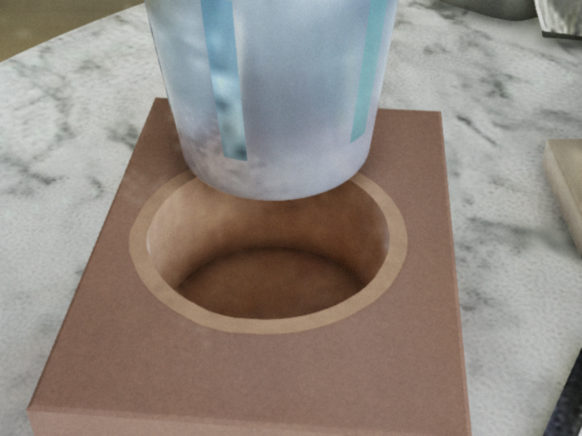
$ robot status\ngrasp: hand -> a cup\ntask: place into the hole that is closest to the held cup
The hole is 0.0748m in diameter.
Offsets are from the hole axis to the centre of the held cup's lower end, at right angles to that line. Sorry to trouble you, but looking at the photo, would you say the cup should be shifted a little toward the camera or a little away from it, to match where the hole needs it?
toward
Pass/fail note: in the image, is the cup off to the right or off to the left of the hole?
Off to the right
